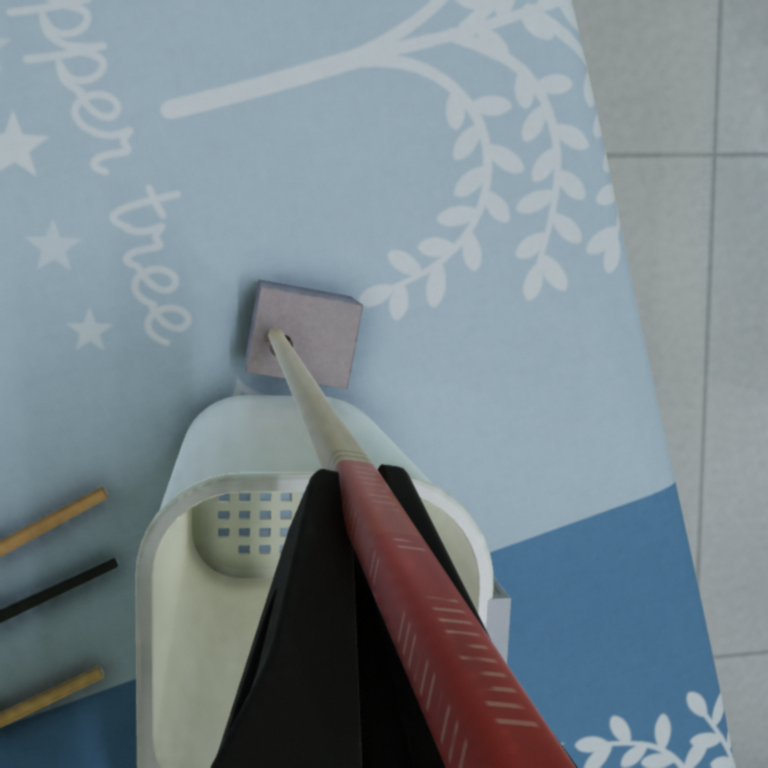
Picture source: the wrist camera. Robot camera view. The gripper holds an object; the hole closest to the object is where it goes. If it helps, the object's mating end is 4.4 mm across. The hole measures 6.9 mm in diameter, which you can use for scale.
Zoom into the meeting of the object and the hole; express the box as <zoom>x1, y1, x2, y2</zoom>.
<zoom>220, 280, 320, 380</zoom>
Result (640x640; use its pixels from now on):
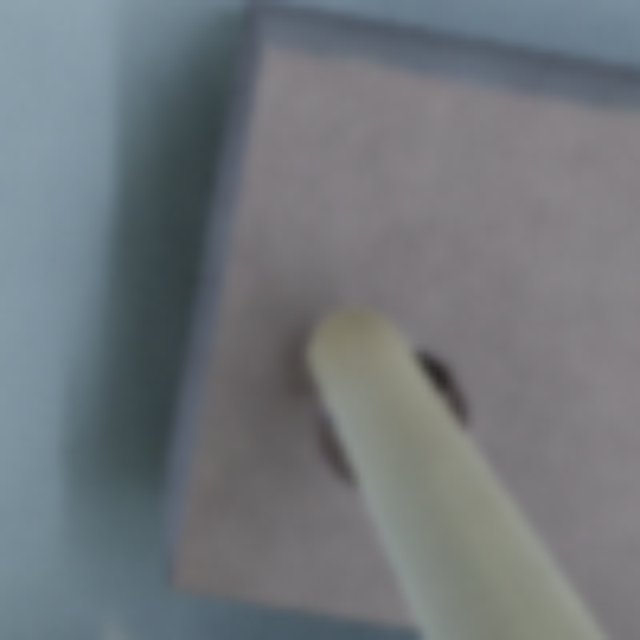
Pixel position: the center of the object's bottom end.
(355, 352)
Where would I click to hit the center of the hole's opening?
(391, 421)
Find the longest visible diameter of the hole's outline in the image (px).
153
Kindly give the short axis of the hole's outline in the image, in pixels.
149
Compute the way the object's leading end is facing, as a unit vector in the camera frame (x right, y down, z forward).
[-0.18, -0.17, 0.97]
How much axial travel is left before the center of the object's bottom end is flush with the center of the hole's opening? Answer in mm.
Unclear when looking along the axis: about 0 to 19 mm. A look from the side would settle it.
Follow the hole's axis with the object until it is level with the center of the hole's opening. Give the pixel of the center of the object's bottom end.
(353, 346)
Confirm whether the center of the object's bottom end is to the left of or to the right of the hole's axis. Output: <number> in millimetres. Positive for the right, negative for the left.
-1.6
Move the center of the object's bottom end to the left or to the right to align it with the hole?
right
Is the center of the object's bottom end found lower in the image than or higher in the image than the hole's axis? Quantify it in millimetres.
3.5 mm higher
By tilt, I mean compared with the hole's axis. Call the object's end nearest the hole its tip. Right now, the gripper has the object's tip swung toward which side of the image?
Left
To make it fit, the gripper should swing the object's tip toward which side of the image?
Right
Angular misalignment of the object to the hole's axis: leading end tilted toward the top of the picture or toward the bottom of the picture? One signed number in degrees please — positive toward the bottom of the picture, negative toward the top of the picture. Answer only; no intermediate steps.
0
